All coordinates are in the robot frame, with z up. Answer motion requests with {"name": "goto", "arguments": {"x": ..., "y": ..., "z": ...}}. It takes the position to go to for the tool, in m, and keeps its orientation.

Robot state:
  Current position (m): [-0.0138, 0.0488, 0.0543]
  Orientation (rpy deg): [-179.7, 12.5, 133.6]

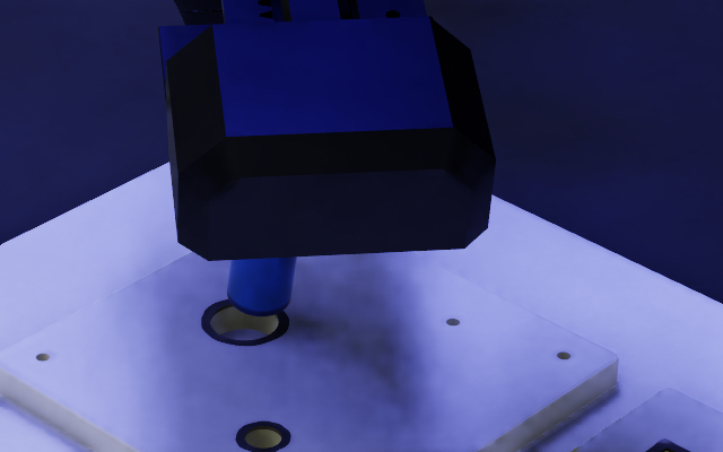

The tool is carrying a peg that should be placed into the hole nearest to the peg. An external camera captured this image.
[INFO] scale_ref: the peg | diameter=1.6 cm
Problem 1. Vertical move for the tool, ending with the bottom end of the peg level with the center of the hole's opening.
{"name": "goto", "arguments": {"x": -0.0138, "y": 0.0488, "z": 0.0444}}
